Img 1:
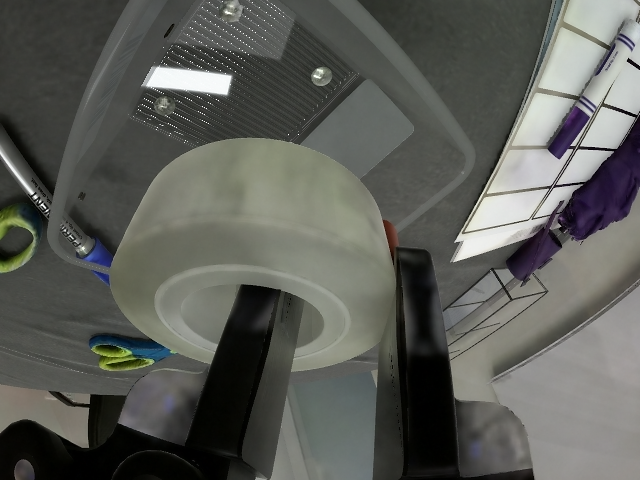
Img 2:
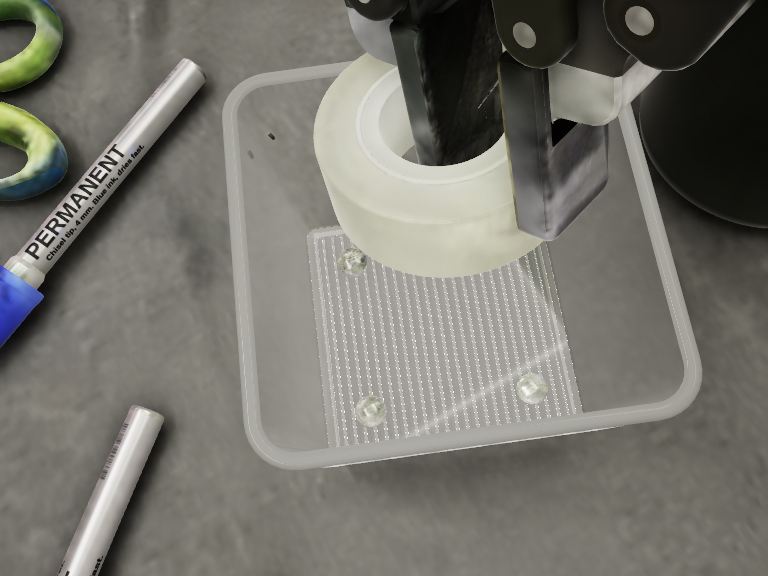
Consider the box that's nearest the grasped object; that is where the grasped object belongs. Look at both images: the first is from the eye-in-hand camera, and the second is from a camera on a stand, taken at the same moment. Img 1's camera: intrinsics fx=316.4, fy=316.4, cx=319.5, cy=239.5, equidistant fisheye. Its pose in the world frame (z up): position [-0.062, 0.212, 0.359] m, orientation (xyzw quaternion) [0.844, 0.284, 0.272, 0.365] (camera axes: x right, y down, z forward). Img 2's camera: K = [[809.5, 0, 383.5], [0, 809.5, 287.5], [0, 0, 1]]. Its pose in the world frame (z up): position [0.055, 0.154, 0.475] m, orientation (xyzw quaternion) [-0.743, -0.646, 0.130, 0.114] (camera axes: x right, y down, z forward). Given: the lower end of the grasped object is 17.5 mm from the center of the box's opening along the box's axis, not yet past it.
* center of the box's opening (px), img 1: (261, 202)
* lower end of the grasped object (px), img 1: (265, 245)
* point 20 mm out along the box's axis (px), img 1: (274, 265)
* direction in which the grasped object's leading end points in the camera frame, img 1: [-0.03, -0.73, 0.68]
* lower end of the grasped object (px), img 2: (456, 178)
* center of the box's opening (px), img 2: (445, 229)
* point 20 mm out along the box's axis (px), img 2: (447, 191)
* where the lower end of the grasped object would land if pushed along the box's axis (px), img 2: (453, 213)
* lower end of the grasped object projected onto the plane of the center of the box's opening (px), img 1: (255, 190)
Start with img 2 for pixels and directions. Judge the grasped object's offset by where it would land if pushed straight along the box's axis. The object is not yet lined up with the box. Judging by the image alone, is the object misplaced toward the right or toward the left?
Toward the right
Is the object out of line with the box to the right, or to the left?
right
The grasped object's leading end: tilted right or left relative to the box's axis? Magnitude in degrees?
right, 8°
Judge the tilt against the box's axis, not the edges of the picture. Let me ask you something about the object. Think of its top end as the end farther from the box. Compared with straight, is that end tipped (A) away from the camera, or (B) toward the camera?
A
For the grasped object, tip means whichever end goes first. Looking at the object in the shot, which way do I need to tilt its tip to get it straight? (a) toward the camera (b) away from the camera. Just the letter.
b
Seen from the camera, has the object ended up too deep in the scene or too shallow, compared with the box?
Too deep
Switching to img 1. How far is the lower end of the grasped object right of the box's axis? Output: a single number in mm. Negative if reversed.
-1
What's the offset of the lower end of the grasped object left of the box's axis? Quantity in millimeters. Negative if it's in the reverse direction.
1
